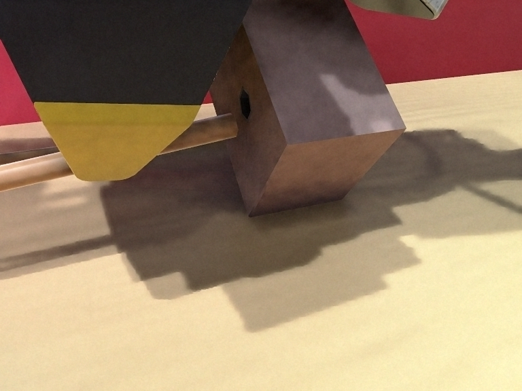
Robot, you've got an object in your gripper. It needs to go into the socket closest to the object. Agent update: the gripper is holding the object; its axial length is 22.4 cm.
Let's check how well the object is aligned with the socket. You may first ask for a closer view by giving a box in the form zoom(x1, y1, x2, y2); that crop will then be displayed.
zoom(140, 60, 270, 190)
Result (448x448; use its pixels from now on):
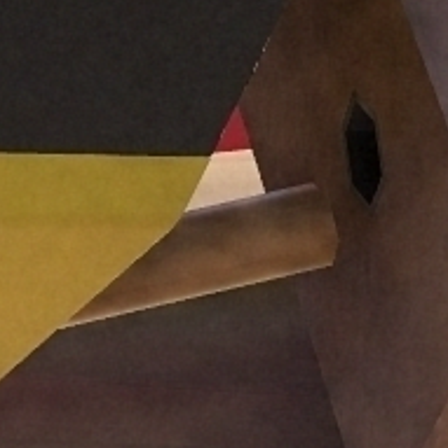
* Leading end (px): [322, 223]
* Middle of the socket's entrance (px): [363, 153]
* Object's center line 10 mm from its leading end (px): [220, 247]
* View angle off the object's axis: 71 degrees
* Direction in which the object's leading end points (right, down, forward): [0.90, -0.27, 0.35]
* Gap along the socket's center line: 4.9 mm
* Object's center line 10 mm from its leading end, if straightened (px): [217, 236]
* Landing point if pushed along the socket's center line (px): [371, 217]
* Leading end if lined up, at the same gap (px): [313, 158]

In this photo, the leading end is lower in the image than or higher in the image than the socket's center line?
Lower

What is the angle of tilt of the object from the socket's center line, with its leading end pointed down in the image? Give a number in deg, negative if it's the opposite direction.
-6

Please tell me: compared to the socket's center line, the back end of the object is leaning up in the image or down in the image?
Down
